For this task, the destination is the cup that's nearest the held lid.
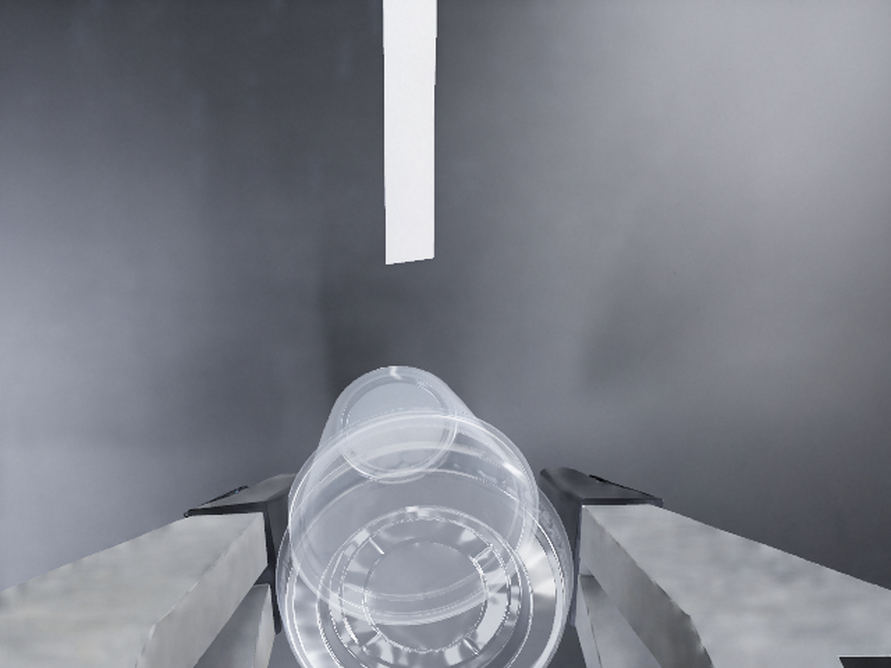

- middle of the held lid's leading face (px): [425, 581]
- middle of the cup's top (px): [414, 525]
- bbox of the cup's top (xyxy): [282, 410, 540, 628]
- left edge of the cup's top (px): [285, 551]
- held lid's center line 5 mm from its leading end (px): [425, 597]
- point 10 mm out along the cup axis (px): [421, 562]
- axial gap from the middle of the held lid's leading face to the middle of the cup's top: 12 mm
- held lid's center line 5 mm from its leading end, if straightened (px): [429, 602]
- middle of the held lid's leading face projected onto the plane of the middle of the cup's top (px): [416, 537]
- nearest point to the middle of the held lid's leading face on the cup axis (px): [423, 569]

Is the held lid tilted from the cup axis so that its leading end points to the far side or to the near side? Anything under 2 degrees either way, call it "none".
far side

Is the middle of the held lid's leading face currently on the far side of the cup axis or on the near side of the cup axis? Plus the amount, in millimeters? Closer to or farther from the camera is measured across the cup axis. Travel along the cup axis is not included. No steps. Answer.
3 mm to the far side

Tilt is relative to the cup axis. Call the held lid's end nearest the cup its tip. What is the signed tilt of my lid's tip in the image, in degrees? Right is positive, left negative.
5°

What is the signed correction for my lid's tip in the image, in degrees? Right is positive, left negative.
-5°
